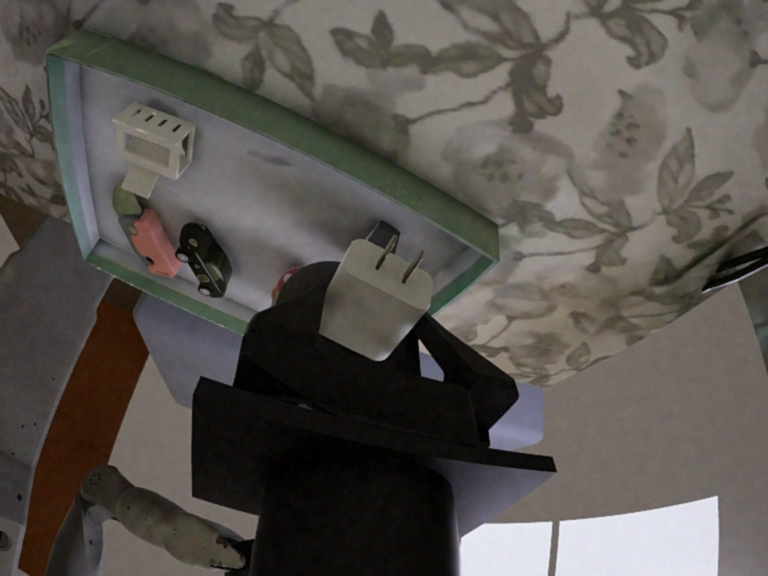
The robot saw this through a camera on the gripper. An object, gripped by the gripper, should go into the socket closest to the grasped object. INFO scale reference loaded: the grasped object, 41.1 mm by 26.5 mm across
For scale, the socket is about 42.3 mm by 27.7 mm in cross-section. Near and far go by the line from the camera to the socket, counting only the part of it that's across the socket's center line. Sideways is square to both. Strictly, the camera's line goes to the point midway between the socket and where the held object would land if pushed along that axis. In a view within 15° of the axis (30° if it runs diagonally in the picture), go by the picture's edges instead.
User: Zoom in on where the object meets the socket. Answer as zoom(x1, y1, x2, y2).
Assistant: zoom(250, 180, 480, 410)
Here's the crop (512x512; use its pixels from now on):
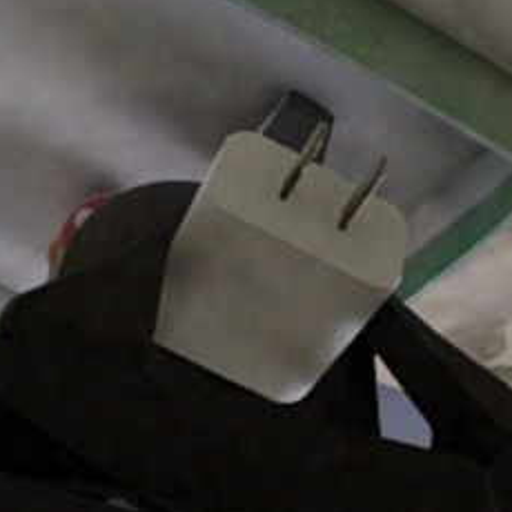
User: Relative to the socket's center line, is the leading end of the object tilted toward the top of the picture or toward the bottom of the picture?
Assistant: down
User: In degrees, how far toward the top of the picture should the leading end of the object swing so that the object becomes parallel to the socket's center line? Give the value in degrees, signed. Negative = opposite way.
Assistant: 11
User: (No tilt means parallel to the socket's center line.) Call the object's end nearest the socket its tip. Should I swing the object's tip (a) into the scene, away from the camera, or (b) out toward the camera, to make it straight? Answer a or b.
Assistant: a
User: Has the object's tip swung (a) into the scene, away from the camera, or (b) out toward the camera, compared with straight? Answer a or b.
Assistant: b
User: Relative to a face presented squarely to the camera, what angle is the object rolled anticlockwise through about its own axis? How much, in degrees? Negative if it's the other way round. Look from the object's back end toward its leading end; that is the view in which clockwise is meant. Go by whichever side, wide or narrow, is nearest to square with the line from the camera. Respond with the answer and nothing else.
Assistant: 10
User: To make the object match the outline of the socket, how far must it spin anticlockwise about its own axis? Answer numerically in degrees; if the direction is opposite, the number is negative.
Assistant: 0
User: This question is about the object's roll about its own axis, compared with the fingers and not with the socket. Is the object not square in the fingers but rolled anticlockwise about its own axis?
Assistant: no
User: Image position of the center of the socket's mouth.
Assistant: (214, 323)
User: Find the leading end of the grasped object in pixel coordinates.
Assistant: (230, 331)
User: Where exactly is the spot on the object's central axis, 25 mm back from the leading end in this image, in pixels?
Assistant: (276, 261)
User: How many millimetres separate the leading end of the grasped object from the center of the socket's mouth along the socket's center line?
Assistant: 5.9 mm
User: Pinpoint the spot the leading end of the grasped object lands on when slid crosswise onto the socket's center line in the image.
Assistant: (225, 313)
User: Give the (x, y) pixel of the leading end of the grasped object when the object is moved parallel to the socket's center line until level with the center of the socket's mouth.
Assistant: (219, 340)
